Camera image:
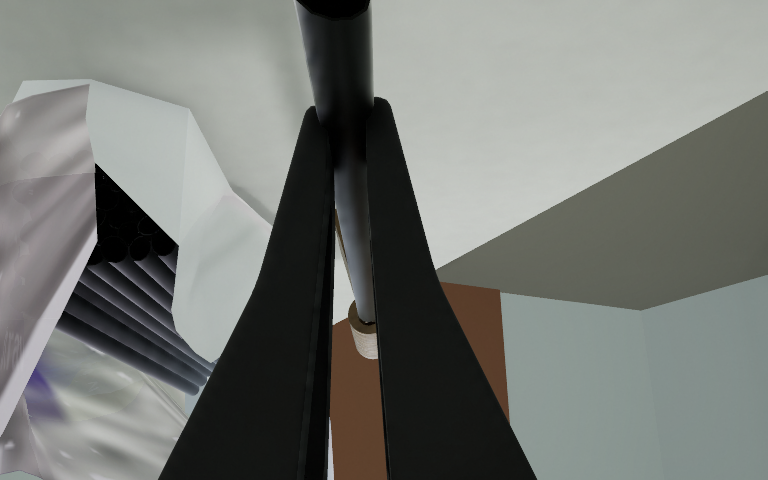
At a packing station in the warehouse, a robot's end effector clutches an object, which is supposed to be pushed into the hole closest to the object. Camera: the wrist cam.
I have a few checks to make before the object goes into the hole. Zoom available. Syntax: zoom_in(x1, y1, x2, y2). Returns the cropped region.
zoom_in(320, 260, 420, 360)
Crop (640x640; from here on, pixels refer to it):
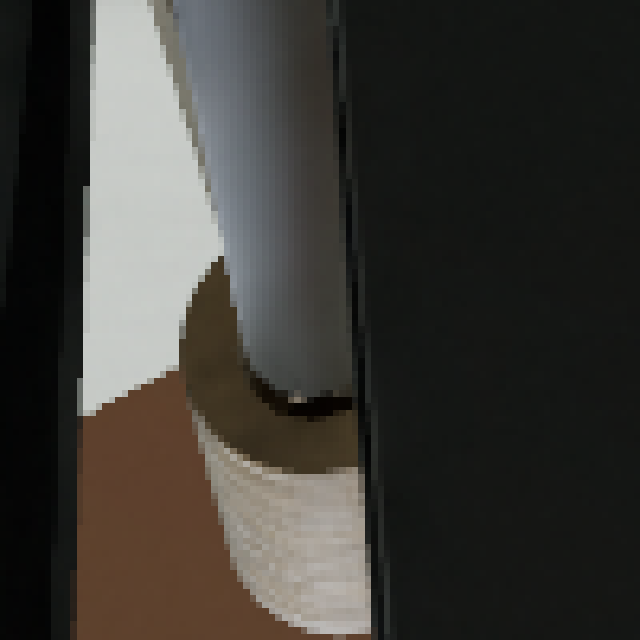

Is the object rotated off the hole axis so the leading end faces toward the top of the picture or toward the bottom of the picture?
Up

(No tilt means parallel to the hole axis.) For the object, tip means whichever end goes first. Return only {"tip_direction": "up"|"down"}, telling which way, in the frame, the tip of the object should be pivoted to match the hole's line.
{"tip_direction": "down"}

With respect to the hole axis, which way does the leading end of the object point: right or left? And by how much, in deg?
1° left

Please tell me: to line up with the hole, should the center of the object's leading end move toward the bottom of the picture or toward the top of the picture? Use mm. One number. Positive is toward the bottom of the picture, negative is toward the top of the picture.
0

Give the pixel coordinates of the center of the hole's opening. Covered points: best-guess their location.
(311, 345)

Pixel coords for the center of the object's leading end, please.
(308, 331)

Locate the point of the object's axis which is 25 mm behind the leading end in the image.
(301, 267)

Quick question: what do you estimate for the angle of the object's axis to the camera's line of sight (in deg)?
9

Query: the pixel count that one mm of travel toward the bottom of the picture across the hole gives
14.8

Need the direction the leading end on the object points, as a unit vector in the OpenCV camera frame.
[0.00, 0.25, 0.97]

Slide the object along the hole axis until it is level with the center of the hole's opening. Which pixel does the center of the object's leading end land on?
(312, 351)

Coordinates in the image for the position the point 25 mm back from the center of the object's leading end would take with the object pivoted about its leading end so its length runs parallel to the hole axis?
(293, 233)
